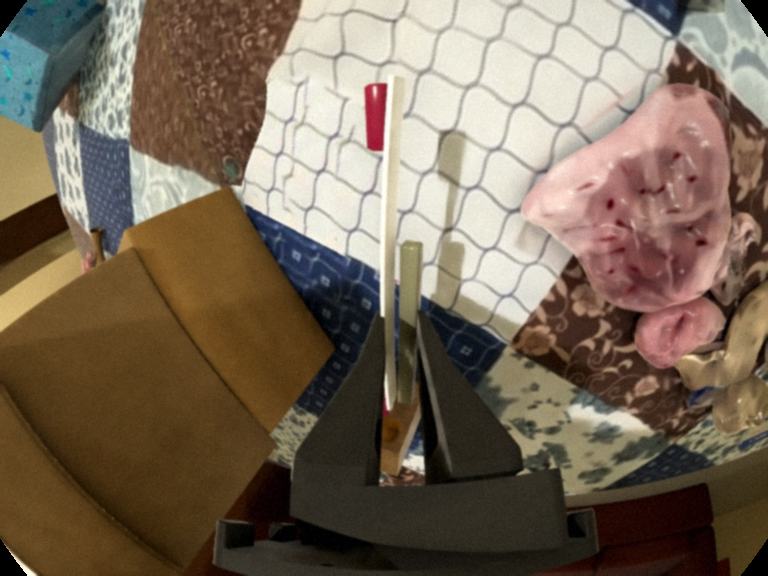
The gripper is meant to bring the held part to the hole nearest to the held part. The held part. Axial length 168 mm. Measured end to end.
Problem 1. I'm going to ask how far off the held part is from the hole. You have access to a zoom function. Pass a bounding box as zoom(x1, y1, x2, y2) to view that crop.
zoom(340, 360, 440, 460)
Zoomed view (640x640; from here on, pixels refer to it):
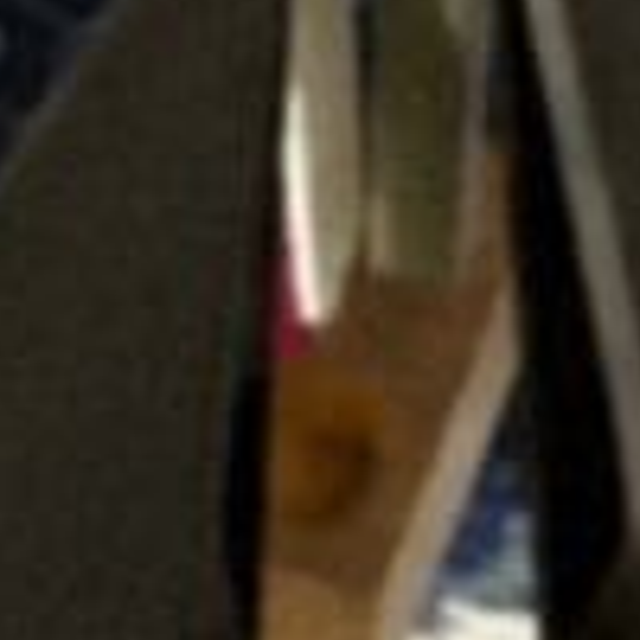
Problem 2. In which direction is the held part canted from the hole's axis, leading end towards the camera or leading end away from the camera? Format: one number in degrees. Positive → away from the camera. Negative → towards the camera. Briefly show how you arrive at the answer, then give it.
Leading end at (272, 310)
10 mm back along its center line: (271, 249)
If it were straight, that would be at (272, 244)
The difference has a component of 5.1 px towards the camera
At about 8.44 px/mm, that's 5.1 / 8.44 = 0.6 mm
Its back end leans asin(0.6 / 10) = 3° that way, so its leading end points away from the camera
=> 3
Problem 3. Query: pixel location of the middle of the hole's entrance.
(301, 447)
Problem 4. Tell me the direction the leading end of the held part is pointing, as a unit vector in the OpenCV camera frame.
[0.01, 0.83, 0.56]
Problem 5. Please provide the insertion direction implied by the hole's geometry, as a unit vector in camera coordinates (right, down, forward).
[0.00, 0.86, 0.51]
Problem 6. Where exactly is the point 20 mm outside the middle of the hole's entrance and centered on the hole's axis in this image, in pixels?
(302, 334)
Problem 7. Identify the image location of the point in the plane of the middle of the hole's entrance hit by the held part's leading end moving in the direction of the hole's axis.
(274, 450)
